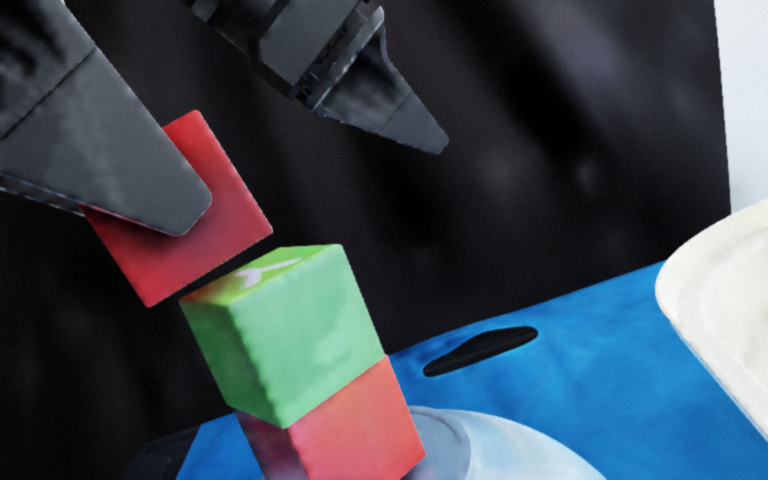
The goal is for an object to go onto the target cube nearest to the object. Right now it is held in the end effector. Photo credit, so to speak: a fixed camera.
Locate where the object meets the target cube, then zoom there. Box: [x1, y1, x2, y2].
[70, 130, 420, 480]
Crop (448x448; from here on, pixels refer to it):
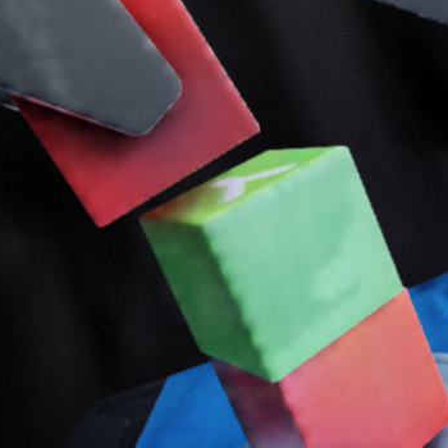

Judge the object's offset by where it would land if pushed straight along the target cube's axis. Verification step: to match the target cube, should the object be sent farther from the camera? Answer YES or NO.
NO

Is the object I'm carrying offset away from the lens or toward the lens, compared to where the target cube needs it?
It's offset away from the lens.

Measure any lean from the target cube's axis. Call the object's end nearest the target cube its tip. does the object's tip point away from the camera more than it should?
no
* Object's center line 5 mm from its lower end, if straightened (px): [172, 149]

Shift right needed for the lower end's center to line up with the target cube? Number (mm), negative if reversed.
+8.4

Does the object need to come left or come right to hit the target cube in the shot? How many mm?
Right, 8.4 mm

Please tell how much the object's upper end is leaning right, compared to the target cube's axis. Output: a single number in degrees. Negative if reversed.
-8.8
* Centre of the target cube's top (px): [240, 181]
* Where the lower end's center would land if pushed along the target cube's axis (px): [194, 197]

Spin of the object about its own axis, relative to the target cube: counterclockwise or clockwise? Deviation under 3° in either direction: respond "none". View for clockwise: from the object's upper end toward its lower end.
Clockwise

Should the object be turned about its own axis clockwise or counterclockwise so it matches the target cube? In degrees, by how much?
22.3° counterclockwise

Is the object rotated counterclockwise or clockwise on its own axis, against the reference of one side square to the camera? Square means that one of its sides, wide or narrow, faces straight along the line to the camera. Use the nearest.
Clockwise
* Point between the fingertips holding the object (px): [155, 127]
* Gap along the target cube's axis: 4.5 mm

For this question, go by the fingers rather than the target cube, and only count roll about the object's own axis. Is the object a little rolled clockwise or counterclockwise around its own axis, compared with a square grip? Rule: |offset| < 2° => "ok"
Clockwise
